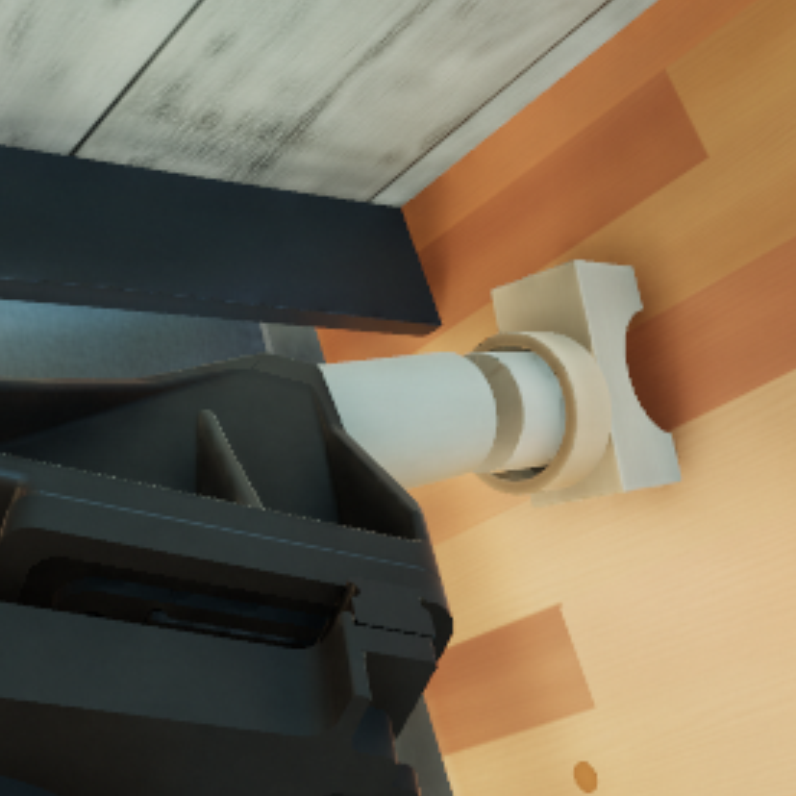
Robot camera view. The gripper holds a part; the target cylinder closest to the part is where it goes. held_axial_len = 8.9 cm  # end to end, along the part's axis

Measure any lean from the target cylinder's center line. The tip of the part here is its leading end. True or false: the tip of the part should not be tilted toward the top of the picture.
True
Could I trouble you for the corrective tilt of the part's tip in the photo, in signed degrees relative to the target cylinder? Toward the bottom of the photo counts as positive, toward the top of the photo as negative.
+4.0°
